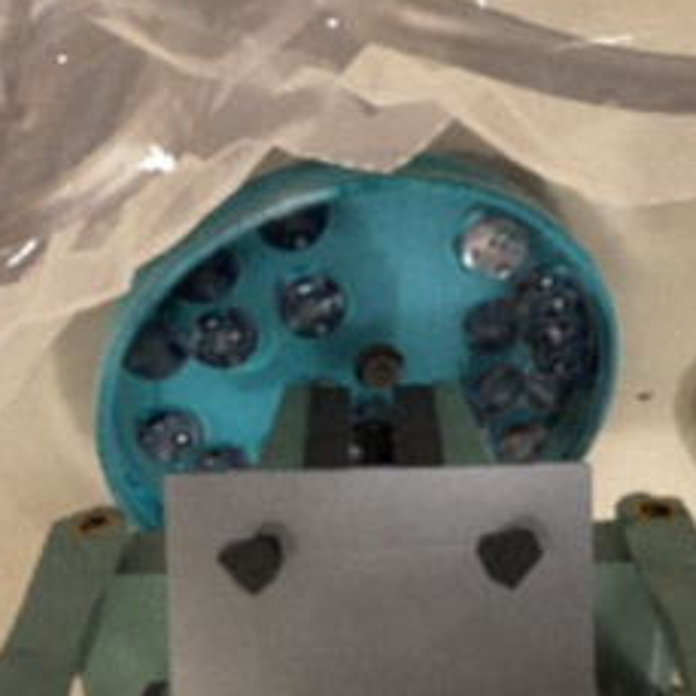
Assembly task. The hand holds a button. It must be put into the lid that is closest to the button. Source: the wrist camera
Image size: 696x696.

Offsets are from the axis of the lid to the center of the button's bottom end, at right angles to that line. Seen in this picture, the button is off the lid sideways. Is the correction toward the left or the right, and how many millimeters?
Toward the right, 1 mm
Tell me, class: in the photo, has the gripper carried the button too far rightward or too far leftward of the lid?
It has carried it too far leftward.
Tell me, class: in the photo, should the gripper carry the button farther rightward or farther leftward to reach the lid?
It should carry it farther rightward.
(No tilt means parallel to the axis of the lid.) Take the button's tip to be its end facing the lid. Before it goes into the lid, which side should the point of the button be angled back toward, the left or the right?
It should be angled back toward the left.
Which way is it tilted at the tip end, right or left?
right
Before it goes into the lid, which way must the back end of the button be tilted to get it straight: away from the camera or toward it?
The back end must be tilted 12.7° away from the camera.
